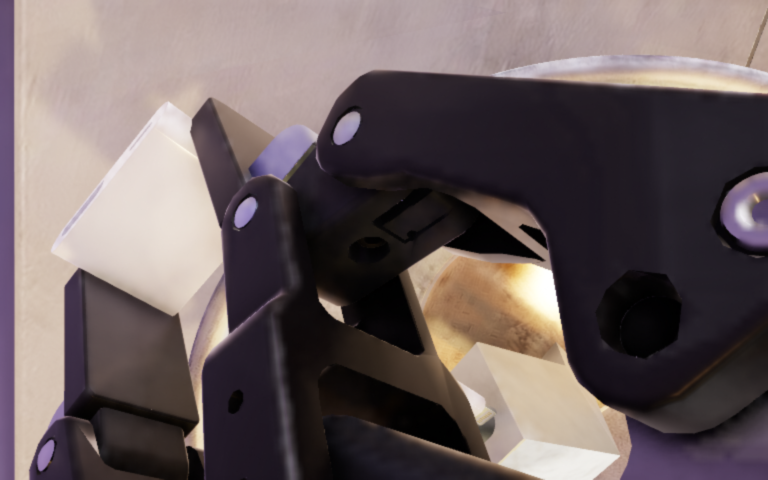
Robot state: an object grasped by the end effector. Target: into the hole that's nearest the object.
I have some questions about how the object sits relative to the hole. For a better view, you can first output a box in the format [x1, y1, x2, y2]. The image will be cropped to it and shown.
[420, 350, 540, 470]
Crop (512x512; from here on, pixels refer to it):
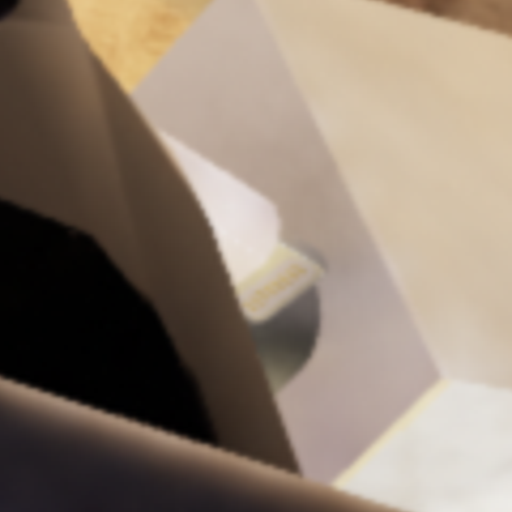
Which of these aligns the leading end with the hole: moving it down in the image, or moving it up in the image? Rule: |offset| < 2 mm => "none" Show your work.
Leading end at (294,292), hole at (249,329)
Gap along the axis ≈ 0.6 mm
Pushed straight in, it lands at (301,293)
Its miss has a component of 44.1 px up in the image
Scale that way ≈ 15.93 px/mm
Offset = 44.1 / 15.93 = 2.8 mm
So: Down
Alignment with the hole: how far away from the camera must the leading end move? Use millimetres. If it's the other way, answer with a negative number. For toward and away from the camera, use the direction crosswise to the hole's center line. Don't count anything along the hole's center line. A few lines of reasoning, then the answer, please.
Leading end at (294,292), hole at (249,329)
Gap along the axis ≈ 0.6 mm
Pushed straight in, it lands at (301,293)
Its miss has a component of 46.2 px toward the camera
Scale that way ≈ 10.87 px/mm
Offset = 46.2 / 10.87 = 4.3 mm
So: +4.3
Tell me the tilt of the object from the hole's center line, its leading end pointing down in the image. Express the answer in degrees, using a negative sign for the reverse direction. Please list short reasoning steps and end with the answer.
Leading end at (294,292)
10 mm back along its center line: (194,230)
If it were straight, that would be at (178,270)
The difference has a component of 42.4 px up in the image
At about 16.48 px/mm, that's 42.4 / 16.48 = 2.6 mm
Its back end leans asin(2.6 / 10) = 15° that way, so its leading end points down in the image
So: +15
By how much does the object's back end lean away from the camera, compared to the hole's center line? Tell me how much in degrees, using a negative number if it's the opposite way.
-3
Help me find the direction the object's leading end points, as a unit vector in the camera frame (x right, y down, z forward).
[0.70, 0.52, 0.49]
